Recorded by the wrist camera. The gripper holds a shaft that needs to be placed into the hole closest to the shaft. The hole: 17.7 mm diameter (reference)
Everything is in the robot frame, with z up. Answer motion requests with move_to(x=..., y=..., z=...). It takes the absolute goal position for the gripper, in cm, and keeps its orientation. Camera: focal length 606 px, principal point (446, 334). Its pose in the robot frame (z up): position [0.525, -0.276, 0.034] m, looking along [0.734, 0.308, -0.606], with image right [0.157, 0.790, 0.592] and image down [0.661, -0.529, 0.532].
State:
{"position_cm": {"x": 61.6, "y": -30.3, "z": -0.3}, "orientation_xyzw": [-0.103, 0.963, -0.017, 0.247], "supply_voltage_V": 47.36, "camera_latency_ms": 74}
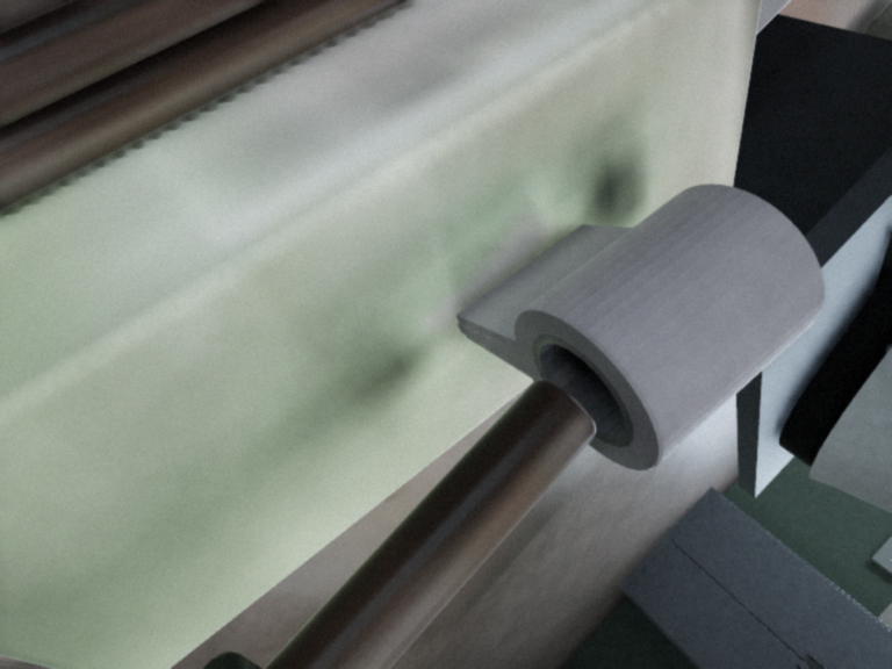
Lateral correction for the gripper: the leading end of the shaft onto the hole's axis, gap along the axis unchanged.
move_to(x=61.6, y=-30.3, z=-0.3)

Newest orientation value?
[-0.103, 0.963, -0.017, 0.247]
